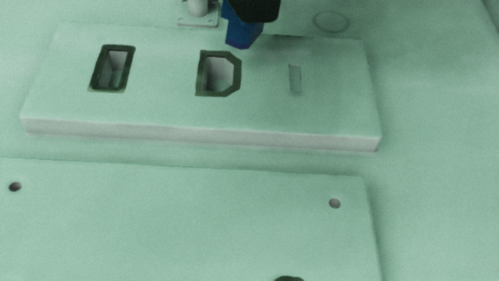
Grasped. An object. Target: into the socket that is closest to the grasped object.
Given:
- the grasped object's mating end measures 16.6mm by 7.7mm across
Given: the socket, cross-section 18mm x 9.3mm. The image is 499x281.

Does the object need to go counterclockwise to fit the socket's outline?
Yes
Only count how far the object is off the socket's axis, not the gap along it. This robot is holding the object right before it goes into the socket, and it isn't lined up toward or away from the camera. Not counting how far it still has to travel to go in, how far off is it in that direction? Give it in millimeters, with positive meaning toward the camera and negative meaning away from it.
-6 mm
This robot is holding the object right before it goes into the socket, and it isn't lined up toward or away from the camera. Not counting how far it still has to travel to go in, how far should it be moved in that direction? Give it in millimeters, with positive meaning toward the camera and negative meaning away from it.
+6 mm
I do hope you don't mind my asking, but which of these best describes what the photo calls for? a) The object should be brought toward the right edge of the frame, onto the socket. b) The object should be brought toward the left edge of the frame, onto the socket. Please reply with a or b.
b
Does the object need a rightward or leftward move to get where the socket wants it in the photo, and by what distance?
Leftward, 8 mm
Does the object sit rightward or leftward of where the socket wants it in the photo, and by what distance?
Rightward, 8 mm
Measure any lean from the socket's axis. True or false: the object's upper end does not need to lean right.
true
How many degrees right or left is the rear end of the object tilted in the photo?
6° right.
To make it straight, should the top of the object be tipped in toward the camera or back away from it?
It should be tipped 4 degrees in toward the camera.
